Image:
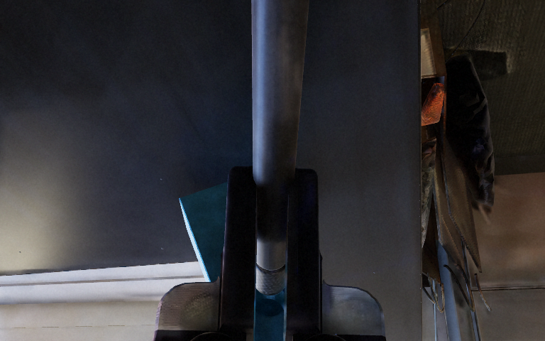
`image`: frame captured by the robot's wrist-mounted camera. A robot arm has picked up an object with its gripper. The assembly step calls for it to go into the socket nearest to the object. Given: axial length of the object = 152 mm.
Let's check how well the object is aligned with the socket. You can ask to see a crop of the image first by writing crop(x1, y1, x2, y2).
crop(220, 190, 370, 340)
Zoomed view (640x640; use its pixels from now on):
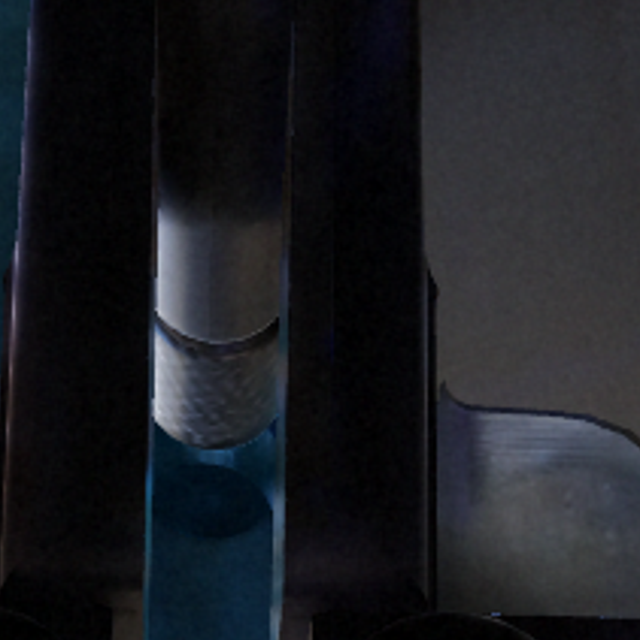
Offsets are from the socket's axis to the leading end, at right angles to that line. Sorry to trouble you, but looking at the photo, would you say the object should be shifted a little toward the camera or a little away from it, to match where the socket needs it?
toward
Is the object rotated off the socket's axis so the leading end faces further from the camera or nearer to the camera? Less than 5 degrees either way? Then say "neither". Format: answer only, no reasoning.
Nearer
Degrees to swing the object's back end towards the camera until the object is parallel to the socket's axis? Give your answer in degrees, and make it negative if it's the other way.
8
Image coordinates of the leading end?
(212, 396)
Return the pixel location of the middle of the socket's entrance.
(208, 468)
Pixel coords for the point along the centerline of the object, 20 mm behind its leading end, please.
(218, 243)
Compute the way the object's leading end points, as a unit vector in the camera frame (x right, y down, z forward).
[-0.02, 0.62, 0.79]
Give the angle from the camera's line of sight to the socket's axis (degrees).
18 degrees
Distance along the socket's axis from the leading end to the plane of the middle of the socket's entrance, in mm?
5.9 mm
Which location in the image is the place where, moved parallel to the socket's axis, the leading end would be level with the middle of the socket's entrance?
(211, 425)
